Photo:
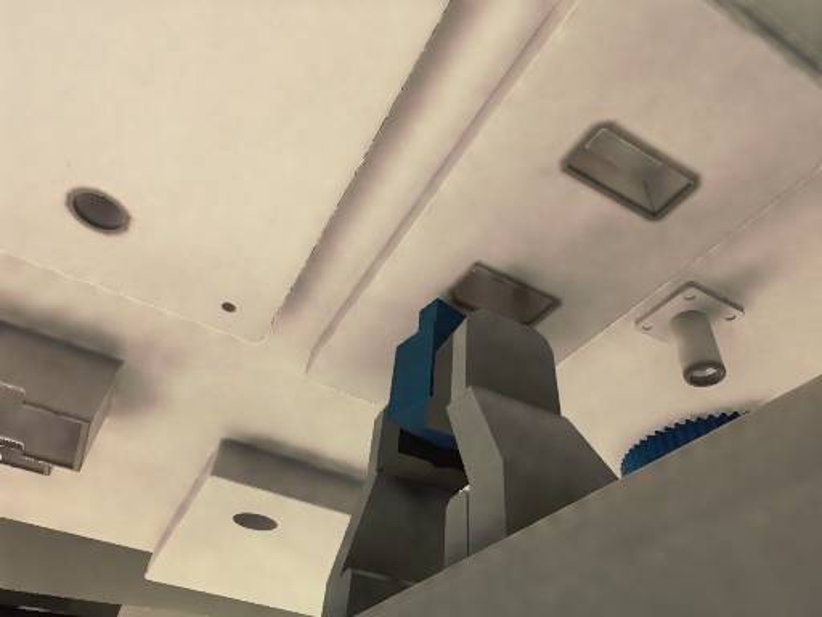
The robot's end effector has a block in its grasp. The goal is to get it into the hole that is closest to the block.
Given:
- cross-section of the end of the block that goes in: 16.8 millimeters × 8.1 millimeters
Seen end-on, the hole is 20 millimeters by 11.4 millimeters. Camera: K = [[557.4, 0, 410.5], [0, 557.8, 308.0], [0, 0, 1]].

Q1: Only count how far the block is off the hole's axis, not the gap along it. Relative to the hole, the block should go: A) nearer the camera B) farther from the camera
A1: A
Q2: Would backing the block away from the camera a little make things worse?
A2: Yes
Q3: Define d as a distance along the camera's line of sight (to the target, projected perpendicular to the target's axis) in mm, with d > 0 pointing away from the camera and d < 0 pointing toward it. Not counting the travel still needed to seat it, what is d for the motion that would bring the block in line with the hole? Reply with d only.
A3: -3.8
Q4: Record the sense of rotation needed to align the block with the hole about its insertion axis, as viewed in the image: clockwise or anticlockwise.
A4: anticlockwise
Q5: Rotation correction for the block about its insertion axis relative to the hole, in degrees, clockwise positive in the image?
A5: -11
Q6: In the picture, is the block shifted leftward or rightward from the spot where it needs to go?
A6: It's shifted leftward.
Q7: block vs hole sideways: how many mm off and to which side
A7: 10.0 mm, left
